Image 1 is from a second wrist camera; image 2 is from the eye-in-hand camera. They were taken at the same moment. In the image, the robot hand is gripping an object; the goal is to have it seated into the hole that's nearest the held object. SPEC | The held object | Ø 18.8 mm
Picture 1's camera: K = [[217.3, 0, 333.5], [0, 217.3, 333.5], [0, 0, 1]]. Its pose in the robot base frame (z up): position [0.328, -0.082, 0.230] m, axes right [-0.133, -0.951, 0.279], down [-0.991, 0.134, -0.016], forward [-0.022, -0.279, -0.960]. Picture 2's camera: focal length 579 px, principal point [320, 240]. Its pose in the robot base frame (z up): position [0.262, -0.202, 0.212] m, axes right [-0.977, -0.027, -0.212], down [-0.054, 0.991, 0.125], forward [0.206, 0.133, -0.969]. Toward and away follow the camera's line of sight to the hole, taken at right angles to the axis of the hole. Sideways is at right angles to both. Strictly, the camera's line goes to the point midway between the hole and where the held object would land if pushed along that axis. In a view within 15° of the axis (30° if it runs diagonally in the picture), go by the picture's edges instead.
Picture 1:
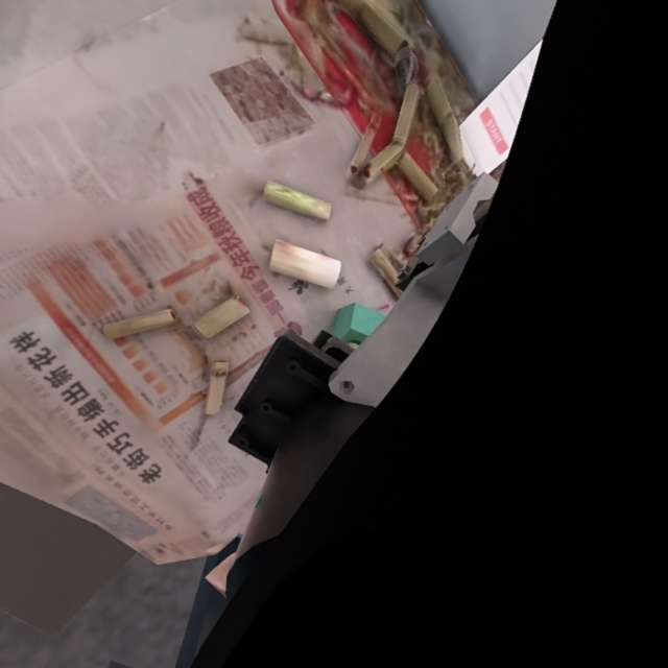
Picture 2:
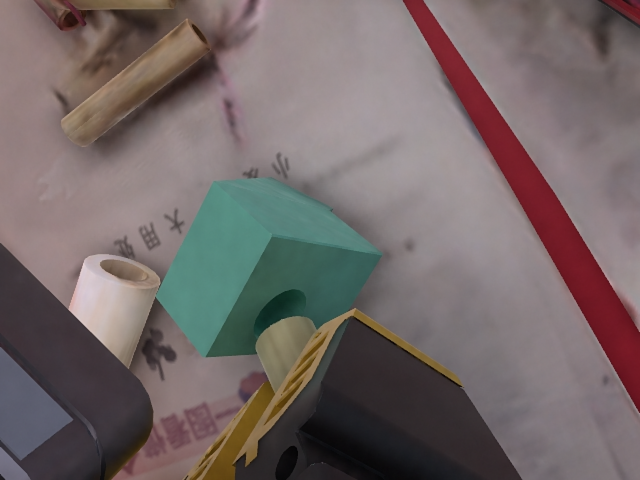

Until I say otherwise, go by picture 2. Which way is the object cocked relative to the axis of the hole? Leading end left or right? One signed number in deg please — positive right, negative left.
15
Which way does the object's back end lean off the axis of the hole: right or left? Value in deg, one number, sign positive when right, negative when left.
-15
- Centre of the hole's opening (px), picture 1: [355, 346]
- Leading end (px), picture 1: [352, 350]
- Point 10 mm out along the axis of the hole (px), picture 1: [353, 355]
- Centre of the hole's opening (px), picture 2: [280, 315]
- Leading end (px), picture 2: [284, 335]
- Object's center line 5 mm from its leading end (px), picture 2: [290, 348]
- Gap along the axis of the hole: 6.4 mm
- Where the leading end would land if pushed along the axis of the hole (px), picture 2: [272, 322]
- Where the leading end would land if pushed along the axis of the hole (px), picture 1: [353, 344]
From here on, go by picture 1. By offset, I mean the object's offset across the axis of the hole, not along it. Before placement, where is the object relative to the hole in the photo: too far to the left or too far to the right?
It's too far to the left.
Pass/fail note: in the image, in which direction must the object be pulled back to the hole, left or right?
Right
